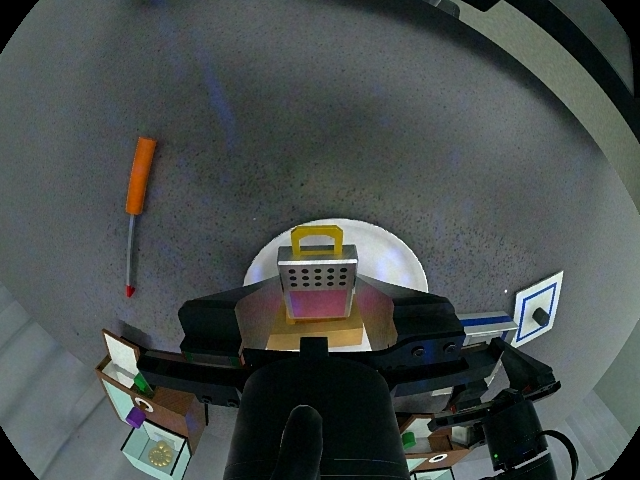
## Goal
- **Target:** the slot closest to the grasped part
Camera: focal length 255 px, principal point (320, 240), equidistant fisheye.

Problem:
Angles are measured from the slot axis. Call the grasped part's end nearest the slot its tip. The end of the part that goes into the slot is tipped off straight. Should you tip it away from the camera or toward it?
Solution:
away
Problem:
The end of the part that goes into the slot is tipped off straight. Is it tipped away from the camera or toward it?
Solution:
toward
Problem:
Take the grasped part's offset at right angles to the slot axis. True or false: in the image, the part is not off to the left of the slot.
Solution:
True
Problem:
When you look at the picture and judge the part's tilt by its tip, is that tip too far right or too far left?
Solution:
The tip is too far left.
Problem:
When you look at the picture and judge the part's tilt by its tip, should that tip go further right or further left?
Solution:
The tip should go further right.
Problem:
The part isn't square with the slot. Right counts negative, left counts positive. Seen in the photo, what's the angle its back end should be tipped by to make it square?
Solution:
8°
